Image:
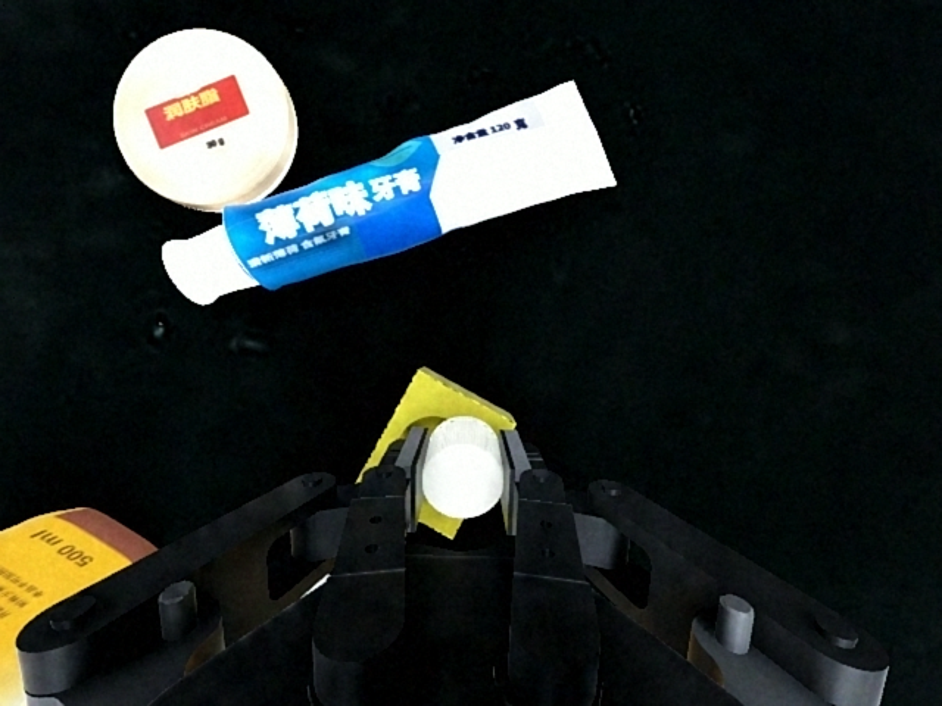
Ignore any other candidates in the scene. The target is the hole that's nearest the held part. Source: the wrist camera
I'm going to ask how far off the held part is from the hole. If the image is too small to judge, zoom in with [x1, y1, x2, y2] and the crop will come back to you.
[360, 330, 610, 580]
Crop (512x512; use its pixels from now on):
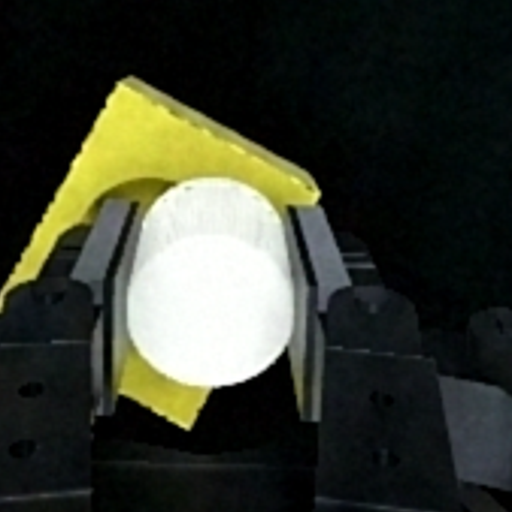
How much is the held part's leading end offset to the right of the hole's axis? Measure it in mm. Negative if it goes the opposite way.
12
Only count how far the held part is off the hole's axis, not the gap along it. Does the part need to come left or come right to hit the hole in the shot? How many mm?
Left, 12 mm
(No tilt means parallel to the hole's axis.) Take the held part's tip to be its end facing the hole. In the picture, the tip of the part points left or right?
left
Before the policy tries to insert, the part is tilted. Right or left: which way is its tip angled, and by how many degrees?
Left, 2.8 degrees
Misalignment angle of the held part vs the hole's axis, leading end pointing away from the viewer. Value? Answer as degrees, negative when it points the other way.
-12.1
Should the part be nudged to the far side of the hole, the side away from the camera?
Yes
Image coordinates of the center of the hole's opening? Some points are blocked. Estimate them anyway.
[148, 252]
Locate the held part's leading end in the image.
[212, 245]
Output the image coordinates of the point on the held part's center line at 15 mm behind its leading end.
[211, 284]
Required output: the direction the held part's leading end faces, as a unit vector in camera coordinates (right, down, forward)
[-0.01, -0.23, 0.97]
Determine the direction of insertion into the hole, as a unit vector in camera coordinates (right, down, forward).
[0.00, -0.02, 1.00]
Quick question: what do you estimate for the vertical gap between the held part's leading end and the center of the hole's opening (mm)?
6
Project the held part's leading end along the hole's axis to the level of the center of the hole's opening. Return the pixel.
[213, 237]
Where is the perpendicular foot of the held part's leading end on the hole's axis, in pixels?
[146, 260]
